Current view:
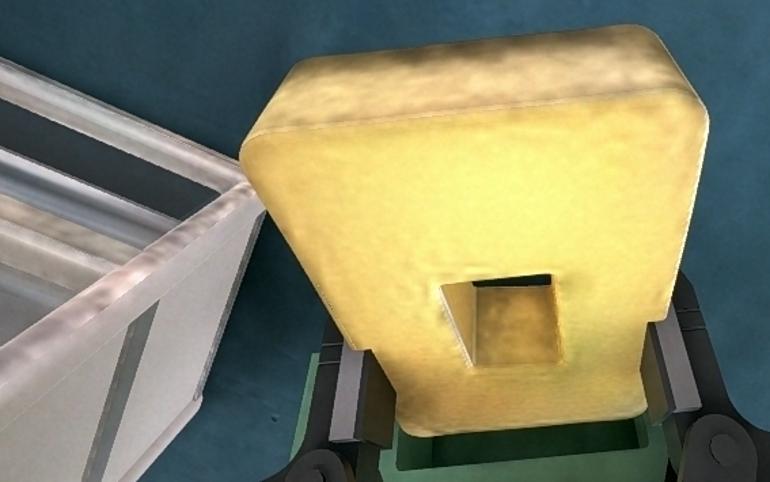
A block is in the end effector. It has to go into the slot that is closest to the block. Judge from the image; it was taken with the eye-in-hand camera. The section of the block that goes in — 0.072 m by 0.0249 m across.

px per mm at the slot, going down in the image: 3.5
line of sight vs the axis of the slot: 14°
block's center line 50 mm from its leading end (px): (508, 297)
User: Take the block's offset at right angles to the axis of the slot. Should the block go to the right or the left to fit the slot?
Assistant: It should go to the left.
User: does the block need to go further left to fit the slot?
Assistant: yes
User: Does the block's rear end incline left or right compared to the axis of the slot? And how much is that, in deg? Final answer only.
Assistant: right, 3°
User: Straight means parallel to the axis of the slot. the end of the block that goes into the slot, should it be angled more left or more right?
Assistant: right
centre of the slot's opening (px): (516, 403)
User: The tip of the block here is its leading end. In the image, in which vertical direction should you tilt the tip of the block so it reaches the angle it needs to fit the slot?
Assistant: Up
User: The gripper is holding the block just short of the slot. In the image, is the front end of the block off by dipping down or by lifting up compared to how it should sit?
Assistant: down
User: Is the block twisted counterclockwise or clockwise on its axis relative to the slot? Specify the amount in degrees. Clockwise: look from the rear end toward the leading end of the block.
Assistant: counterclockwise, 1°
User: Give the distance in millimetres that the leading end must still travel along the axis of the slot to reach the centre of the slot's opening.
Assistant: Hard to tell when looking along the axis: about 0 to 7 mm. A side view would help.
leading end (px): (523, 387)
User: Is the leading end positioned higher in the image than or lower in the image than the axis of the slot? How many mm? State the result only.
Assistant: higher, 4 mm
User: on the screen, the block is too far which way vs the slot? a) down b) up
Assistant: b
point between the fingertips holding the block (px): (507, 277)
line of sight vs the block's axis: 24°
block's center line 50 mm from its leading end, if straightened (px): (495, 334)
